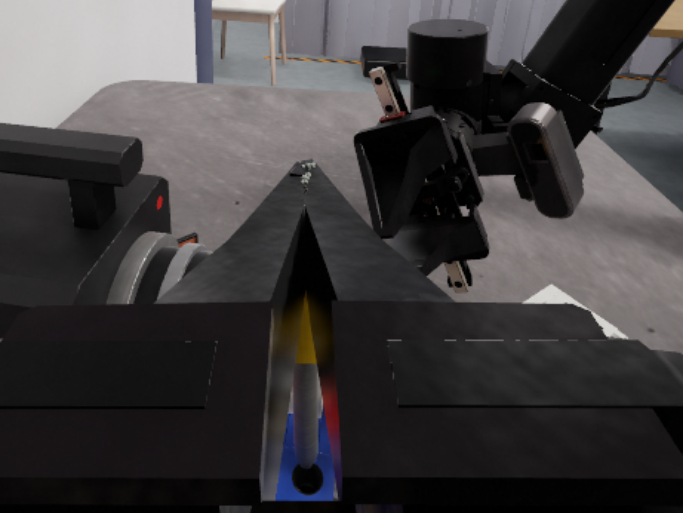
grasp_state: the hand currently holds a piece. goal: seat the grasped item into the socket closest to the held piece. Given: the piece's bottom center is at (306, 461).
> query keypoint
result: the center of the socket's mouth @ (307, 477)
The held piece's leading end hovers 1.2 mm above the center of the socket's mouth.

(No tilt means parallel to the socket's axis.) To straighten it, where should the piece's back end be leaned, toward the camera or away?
It should be leaned away from the camera.

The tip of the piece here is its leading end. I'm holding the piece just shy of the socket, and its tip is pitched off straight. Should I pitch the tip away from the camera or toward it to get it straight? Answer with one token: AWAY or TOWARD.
TOWARD

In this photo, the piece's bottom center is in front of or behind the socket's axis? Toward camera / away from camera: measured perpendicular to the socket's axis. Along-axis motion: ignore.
behind

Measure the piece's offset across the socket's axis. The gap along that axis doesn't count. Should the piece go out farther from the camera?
No

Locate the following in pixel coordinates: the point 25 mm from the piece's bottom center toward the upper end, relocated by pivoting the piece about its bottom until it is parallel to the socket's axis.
(310, 403)

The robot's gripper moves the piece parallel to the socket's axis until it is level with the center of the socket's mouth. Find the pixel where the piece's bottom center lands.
(306, 464)

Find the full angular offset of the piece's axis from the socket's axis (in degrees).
4 degrees
